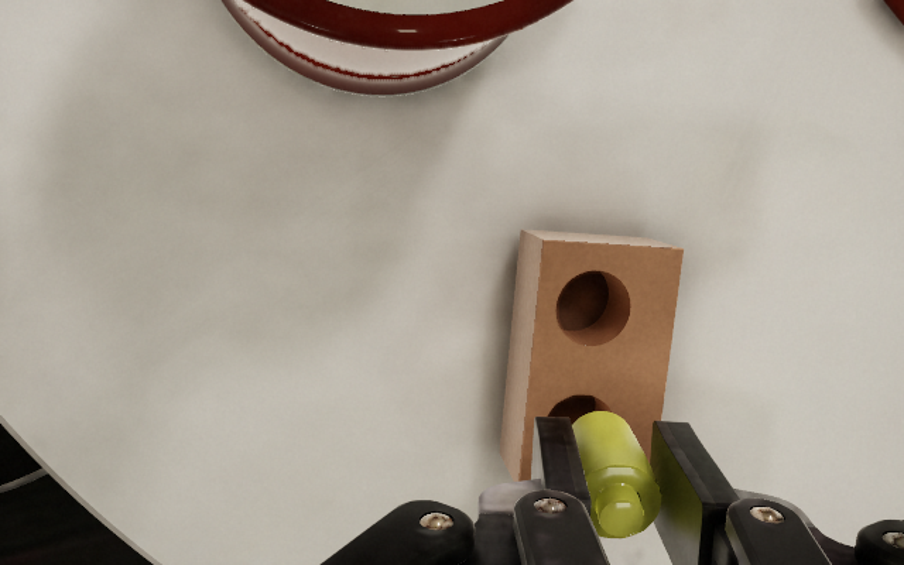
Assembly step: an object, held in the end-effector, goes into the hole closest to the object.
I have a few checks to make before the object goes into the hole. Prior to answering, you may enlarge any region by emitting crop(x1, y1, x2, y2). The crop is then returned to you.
crop(460, 255, 770, 565)
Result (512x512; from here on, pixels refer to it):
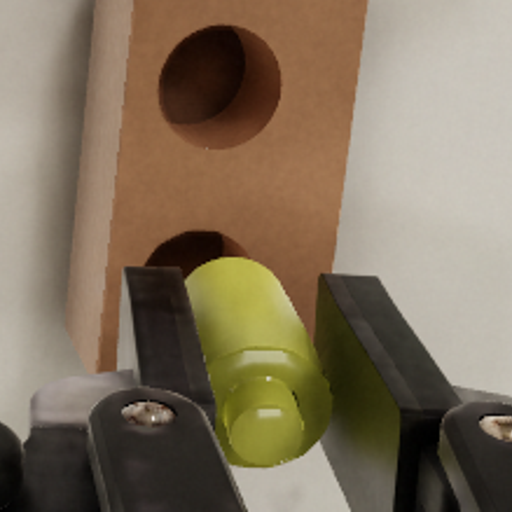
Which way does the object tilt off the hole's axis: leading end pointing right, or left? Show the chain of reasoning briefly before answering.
Leading end at [229, 304]
20 mm back along its center line: [254, 390]
If it were straight, that would be at [282, 364]
The difference has a component of 25.3 px left
At about 7.63 px/mm, that's 25.3 / 7.63 = 3.3 mm
Its rear end leans asin(3.3 / 20) = 9° that way, so its leading end points right
So: right
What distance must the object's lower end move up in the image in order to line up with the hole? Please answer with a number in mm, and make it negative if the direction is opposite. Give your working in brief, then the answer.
Leading end at [229, 304], hole at [197, 290]
Gap along the axis ≈ 21.9 mm
Pushed straight in, it lands at [184, 251]
Its miss has a component of 39.3 px up in the image
Scale that way ≈ 5.97 px/mm
Offset = 39.3 / 5.97 = 6.6 mm
So: -6.6
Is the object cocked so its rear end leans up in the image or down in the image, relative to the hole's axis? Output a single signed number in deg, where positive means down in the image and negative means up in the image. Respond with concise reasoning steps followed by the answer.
Leading end at [229, 304]
20 mm back along its center line: [254, 390]
If it were straight, that would be at [282, 364]
The difference has a component of 26.4 px down in the image
At about 7.44 px/mm, that's 26.4 / 7.44 = 3.5 mm
Its rear end leans asin(3.5 / 20) = 10° that way, so its leading end points up in the image
So: 10
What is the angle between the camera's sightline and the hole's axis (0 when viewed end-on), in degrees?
28
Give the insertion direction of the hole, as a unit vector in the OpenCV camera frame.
[-0.14, -0.17, 0.98]
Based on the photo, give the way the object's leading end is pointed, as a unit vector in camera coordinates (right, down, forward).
[0.03, -0.35, 0.94]
